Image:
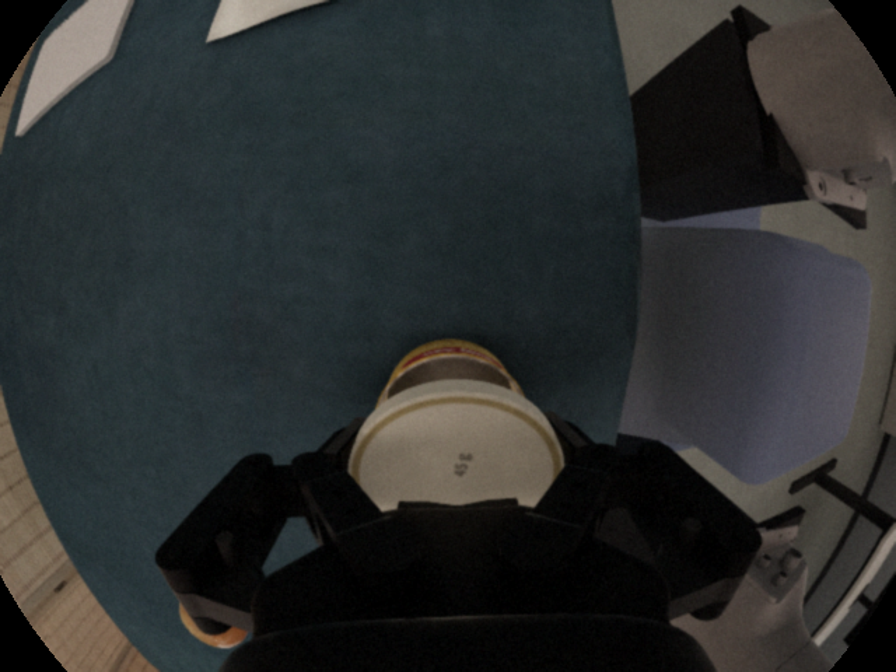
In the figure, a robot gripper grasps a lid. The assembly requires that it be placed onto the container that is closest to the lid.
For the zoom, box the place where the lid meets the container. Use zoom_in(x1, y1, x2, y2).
zoom_in(300, 240, 600, 540)
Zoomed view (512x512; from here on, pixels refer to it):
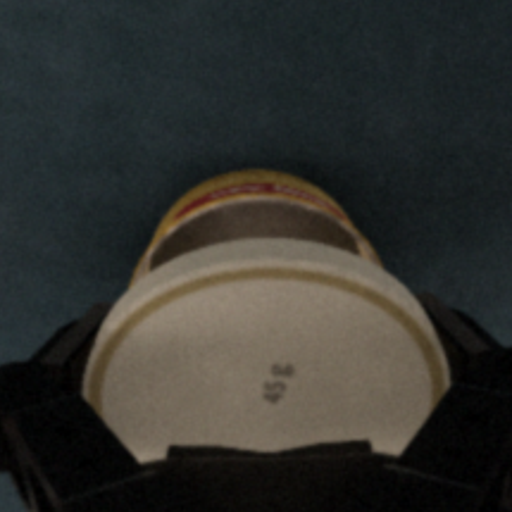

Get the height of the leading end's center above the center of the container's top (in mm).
34 mm

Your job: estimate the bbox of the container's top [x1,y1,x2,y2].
[125, 194, 392, 433]

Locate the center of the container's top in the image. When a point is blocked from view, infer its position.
[260, 325]

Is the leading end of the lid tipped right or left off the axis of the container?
Right

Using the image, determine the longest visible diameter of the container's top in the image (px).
268 px

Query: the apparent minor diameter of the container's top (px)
238 px

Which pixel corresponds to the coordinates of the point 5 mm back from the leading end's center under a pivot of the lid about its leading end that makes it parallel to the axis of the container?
[267, 407]

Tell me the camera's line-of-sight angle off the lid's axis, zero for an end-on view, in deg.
41 deg

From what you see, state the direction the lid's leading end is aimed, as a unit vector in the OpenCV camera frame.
[-0.01, -0.32, 0.95]

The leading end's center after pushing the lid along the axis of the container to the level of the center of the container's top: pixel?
[260, 326]

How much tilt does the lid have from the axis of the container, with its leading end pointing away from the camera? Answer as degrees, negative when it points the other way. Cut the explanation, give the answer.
-8

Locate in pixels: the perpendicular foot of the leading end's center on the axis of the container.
[266, 393]

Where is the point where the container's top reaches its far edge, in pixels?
[270, 434]

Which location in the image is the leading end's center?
[266, 394]

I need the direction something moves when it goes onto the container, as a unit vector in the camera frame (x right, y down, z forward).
[-0.03, -0.18, 0.98]
